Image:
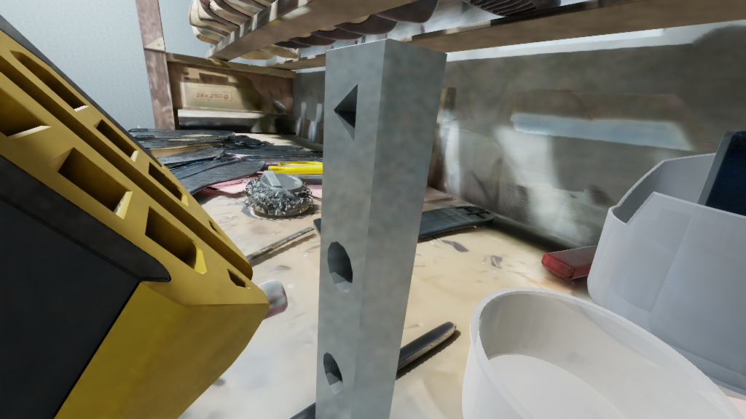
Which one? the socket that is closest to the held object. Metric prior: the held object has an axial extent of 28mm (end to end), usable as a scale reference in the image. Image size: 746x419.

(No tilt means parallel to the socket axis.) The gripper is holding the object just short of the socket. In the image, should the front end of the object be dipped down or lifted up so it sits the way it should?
down
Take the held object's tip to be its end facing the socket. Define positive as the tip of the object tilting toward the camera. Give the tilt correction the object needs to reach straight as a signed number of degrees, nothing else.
-4
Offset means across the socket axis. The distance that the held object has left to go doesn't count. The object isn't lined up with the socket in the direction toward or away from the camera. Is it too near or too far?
Too far
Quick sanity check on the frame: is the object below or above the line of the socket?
Below
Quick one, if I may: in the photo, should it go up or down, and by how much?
Up, 2.7 mm
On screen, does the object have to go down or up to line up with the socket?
Up
